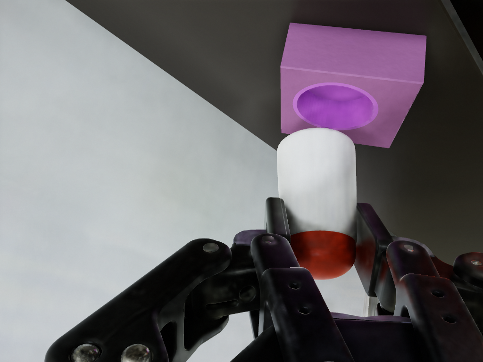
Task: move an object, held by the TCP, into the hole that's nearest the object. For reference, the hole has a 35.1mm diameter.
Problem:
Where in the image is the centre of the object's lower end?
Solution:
[315, 148]
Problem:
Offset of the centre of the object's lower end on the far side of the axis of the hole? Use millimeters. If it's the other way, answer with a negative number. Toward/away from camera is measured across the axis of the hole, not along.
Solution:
1
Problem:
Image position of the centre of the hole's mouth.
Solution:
[334, 108]
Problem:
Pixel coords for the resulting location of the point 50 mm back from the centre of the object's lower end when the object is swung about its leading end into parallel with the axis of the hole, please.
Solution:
[297, 256]
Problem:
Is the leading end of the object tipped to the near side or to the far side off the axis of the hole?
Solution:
Far side
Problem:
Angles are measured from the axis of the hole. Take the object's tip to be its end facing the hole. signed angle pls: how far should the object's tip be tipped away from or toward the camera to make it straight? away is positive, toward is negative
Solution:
-6°
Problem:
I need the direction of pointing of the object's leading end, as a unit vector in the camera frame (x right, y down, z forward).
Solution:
[0.06, -0.87, 0.48]
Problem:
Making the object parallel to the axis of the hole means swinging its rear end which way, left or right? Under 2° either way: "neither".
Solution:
Left
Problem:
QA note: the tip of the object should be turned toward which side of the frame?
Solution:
Right
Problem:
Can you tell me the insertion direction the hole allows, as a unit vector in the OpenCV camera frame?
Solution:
[0.21, -0.91, 0.36]
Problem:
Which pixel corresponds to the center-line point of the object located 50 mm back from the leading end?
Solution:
[319, 255]
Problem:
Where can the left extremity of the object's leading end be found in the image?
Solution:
[277, 148]
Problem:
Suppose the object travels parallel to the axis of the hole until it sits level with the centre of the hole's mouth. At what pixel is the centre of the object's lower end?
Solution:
[321, 107]
